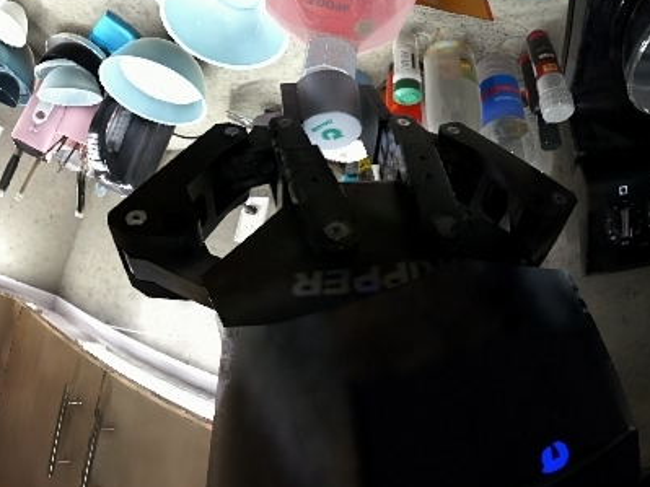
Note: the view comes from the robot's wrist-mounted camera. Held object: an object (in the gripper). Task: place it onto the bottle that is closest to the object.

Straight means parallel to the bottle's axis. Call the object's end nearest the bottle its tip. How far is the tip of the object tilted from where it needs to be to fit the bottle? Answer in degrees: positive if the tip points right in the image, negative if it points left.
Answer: -12°
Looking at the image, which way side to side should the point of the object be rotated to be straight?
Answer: Right
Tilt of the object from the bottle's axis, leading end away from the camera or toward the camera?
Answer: Away
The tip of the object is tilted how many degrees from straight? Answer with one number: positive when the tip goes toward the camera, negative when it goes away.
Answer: -8°
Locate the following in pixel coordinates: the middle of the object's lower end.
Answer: (324, 94)
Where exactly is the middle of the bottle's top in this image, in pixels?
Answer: (326, 82)
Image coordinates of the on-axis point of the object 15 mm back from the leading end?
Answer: (328, 118)
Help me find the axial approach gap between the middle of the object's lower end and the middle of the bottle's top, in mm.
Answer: 7
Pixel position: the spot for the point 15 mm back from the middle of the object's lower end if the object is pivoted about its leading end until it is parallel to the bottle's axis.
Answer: (320, 120)
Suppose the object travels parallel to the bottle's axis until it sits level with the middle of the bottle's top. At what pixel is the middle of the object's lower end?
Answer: (326, 82)
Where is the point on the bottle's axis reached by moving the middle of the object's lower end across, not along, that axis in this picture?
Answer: (324, 94)
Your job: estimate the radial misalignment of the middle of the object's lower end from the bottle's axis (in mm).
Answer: 0
